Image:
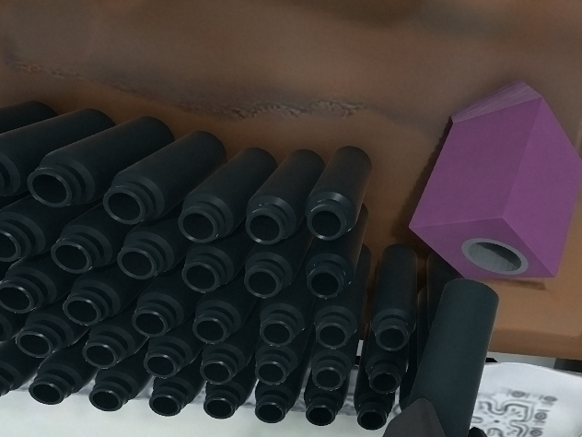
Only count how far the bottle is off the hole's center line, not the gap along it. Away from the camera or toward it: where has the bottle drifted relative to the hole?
Toward it
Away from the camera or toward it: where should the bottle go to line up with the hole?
Away from it
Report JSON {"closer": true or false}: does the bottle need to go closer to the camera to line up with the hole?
{"closer": false}
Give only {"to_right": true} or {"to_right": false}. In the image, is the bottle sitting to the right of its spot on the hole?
{"to_right": false}
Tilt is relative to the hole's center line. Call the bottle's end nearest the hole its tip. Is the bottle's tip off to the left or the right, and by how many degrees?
The left, 3°
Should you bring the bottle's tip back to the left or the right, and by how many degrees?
The right, 3°
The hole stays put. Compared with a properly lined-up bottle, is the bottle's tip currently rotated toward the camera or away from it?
The tip is rotated 8° away from the camera.
